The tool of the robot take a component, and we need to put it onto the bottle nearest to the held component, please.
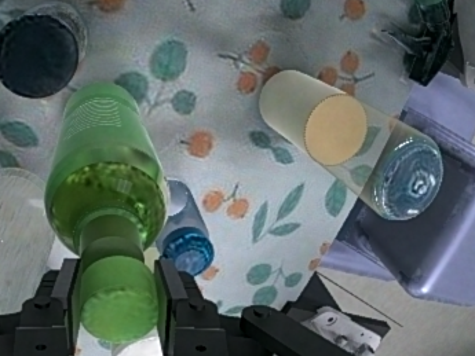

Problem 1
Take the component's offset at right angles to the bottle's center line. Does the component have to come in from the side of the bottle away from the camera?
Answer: Yes
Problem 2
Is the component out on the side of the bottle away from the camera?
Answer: Yes
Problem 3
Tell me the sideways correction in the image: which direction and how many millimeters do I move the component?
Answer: Left, 1.5 mm
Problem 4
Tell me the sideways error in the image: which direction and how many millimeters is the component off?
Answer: Right, 1.5 mm
